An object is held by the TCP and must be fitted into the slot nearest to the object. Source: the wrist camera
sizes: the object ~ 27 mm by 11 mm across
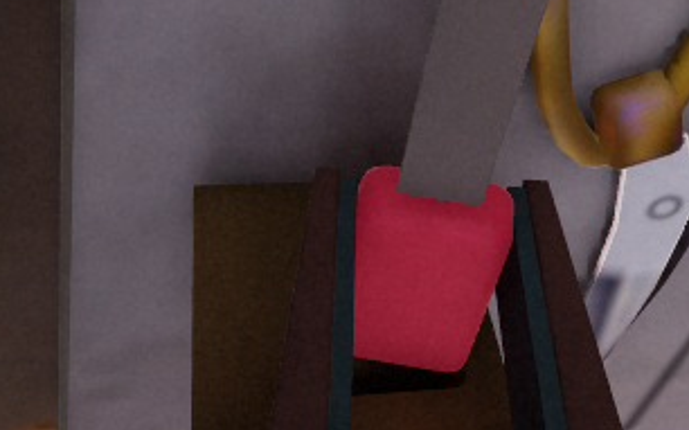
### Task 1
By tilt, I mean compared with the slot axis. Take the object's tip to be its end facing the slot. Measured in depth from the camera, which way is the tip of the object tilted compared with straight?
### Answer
Away from the camera

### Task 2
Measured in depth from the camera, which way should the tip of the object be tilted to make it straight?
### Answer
Toward the camera

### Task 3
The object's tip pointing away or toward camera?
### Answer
away

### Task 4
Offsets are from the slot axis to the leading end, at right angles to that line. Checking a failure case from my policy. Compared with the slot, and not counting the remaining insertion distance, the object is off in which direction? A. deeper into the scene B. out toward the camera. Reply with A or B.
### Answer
A

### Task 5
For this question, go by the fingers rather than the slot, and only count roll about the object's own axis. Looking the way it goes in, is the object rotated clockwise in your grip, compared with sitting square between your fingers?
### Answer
Yes

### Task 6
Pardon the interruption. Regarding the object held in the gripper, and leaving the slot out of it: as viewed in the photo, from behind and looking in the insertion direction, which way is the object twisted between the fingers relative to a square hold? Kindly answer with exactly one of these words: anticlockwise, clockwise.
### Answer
clockwise

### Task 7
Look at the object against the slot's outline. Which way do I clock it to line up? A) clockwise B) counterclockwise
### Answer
B

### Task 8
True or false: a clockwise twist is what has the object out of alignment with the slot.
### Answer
True
